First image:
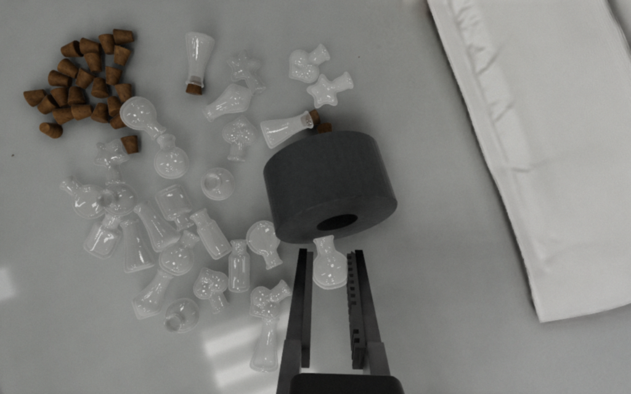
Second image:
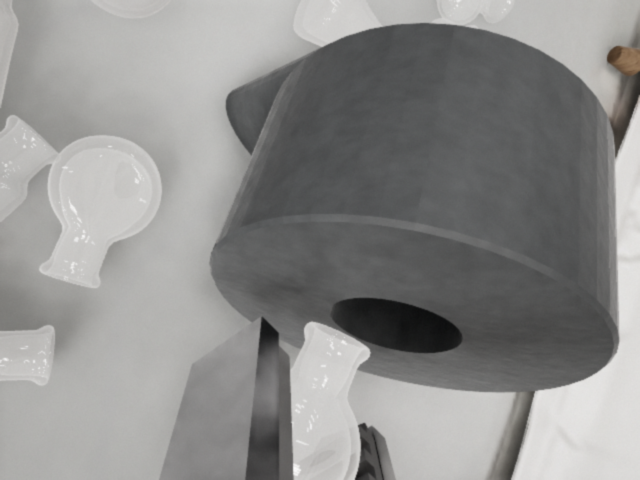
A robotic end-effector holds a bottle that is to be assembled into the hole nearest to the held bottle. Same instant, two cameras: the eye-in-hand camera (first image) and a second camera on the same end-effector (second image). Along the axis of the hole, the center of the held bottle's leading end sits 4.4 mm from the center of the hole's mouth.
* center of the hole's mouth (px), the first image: [337, 222]
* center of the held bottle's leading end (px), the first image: [323, 236]
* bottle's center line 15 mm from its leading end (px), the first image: [330, 268]
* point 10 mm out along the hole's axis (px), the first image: [342, 242]
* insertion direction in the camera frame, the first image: [-0.23, -0.90, 0.37]
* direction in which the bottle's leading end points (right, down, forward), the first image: [-0.23, -0.97, 0.12]
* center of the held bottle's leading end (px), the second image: [339, 335]
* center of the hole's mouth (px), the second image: [394, 327]
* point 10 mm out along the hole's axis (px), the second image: [380, 393]
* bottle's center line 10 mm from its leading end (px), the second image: [310, 402]
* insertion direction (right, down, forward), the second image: [0.25, -0.85, 0.47]
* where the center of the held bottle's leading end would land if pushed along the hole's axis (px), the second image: [346, 307]
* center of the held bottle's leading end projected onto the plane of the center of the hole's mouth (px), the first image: [320, 228]
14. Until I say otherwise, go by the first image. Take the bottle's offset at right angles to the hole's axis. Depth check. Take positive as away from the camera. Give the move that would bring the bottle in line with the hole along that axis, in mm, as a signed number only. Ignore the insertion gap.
-1.8
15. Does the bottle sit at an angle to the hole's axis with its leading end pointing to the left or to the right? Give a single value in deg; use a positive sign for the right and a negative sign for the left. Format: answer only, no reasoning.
1.3
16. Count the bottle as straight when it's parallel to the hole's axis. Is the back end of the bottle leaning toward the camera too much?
No
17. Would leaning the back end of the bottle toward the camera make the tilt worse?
No
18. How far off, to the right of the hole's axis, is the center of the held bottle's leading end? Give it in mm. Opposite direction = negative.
-8.1
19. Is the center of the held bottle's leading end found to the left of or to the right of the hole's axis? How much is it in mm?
8.1 mm left
